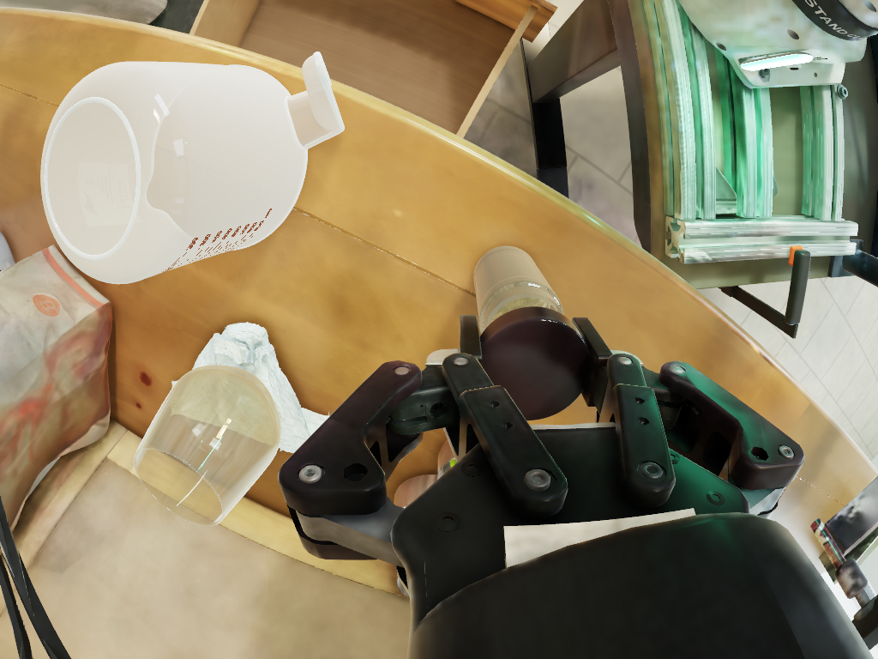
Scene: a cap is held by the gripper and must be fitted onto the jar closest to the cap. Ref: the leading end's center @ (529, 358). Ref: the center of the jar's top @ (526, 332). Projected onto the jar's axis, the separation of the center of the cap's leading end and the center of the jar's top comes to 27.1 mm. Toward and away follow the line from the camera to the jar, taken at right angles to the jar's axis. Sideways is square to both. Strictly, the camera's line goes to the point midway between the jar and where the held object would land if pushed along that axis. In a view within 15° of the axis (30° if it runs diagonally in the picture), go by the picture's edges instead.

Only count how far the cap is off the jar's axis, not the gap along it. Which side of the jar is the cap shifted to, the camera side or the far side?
The camera side, 2.8 mm.
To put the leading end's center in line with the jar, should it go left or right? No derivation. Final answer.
right
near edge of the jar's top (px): (513, 295)
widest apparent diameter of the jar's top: 84 px
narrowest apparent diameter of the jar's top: 74 px
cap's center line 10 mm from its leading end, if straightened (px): (533, 371)
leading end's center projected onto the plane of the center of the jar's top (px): (519, 329)
